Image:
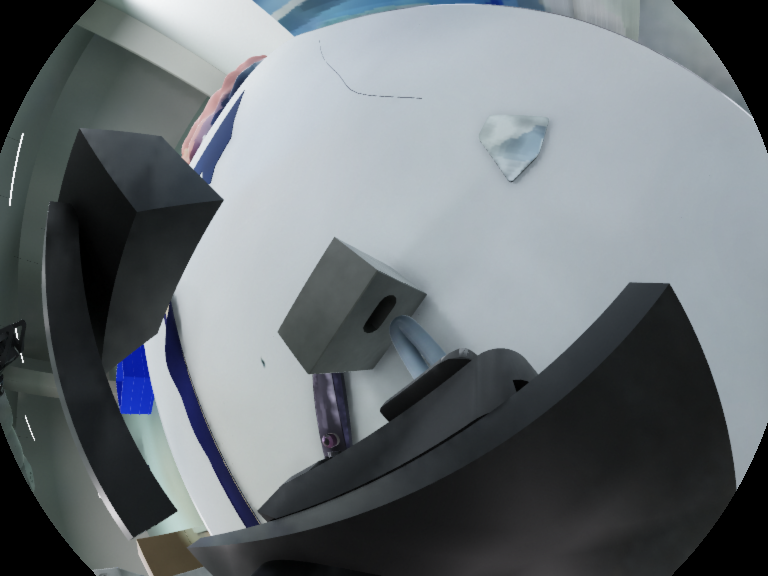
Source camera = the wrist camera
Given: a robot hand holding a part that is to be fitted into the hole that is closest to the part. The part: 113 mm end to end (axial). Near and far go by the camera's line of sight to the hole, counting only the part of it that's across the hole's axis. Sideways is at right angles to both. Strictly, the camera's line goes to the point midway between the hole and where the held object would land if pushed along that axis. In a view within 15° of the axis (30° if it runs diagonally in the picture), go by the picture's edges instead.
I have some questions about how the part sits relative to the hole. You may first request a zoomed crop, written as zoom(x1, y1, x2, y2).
zoom(360, 250, 480, 370)
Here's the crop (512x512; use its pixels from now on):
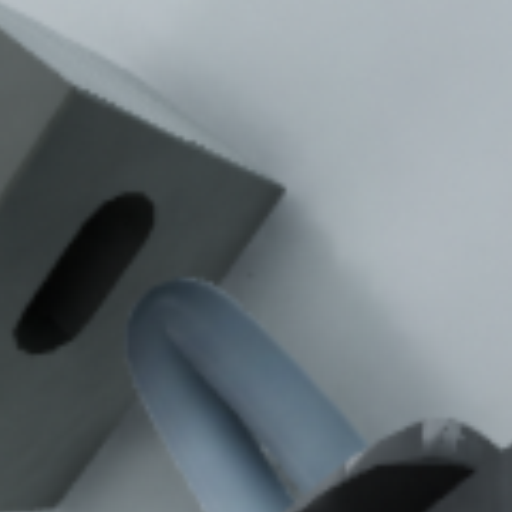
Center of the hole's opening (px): (86, 275)
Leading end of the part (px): (150, 294)
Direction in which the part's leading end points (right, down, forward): [-0.52, -0.69, 0.50]
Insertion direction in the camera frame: [-0.66, -0.54, 0.52]
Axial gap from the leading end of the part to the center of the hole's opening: 8 mm
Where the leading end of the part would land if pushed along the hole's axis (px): (105, 255)
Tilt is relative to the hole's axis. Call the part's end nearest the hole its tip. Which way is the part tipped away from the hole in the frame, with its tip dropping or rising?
rising
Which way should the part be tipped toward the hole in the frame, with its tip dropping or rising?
dropping
